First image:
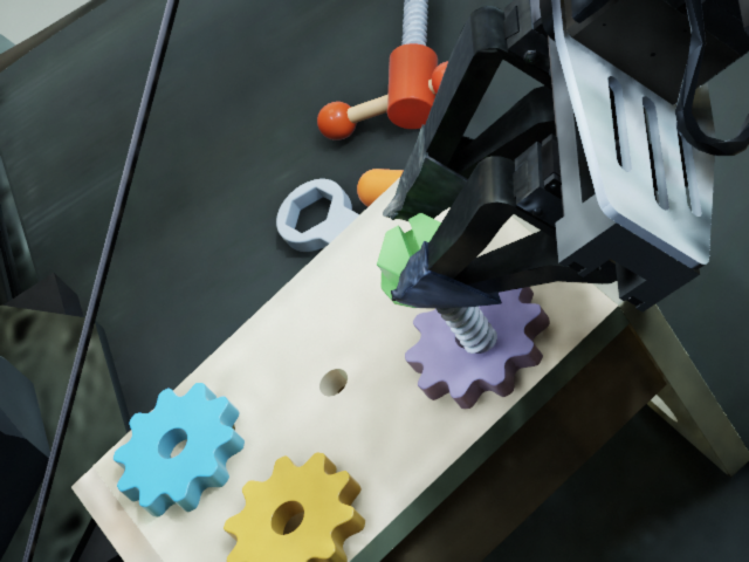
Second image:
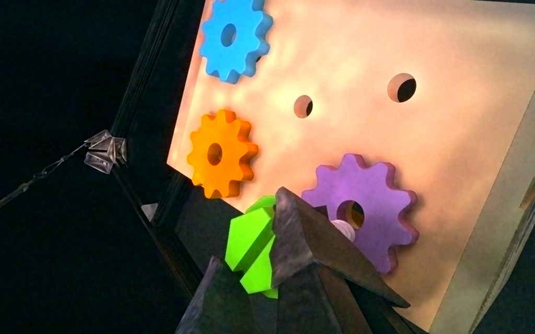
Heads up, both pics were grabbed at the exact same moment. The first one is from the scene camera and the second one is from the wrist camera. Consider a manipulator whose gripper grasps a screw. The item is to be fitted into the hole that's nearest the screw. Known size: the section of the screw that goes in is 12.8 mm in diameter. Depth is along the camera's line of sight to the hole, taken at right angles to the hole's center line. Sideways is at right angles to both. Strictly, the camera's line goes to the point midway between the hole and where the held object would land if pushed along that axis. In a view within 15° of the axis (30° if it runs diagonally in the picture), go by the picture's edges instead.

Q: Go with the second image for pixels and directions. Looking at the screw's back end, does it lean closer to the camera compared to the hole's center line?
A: Yes
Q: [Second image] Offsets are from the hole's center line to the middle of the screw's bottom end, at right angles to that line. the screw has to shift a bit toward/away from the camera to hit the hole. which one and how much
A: toward, 4 mm
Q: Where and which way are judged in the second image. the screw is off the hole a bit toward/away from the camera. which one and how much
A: away, 4 mm
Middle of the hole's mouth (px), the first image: (471, 332)
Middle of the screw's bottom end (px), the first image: (483, 341)
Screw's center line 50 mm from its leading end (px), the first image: (424, 259)
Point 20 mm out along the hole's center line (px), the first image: (447, 303)
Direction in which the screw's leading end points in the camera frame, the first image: [0.44, 0.58, 0.68]
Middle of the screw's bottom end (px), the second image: (344, 232)
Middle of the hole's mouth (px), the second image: (349, 215)
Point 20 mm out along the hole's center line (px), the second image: (324, 219)
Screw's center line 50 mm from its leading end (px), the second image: (274, 247)
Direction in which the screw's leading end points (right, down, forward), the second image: [0.62, 0.04, 0.79]
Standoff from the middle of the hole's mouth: 1 mm
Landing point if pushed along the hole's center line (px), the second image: (345, 232)
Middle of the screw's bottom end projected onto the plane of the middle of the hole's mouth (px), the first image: (484, 342)
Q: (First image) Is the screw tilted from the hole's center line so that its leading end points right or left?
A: Left
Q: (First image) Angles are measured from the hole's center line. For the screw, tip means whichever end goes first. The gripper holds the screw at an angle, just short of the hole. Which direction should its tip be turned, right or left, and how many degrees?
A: Right, 2.4 degrees
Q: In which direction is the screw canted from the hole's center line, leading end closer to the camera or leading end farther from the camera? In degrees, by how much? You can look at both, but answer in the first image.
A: Closer, 1.9 degrees
